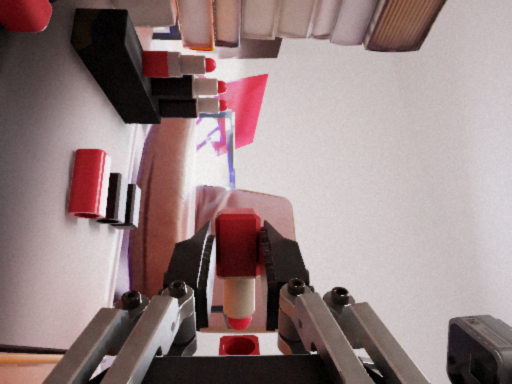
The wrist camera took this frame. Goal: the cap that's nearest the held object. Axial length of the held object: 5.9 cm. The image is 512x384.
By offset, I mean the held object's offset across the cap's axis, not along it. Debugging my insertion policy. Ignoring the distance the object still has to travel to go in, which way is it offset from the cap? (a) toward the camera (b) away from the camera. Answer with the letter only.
a
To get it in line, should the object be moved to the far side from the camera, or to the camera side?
To the far side from the camera, 4.4 mm.
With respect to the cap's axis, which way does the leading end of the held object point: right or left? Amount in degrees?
0.4° right
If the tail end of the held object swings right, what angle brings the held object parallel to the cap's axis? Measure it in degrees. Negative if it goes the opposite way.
0.4
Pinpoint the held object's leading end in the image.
(239, 328)
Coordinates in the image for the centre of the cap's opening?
(239, 346)
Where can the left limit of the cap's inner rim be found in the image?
(222, 346)
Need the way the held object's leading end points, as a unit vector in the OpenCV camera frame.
[0.00, 0.99, 0.13]
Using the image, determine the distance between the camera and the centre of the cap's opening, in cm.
19.6 cm
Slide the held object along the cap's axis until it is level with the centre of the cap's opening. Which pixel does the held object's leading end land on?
(239, 351)
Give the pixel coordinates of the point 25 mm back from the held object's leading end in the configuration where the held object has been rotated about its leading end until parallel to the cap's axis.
(239, 280)
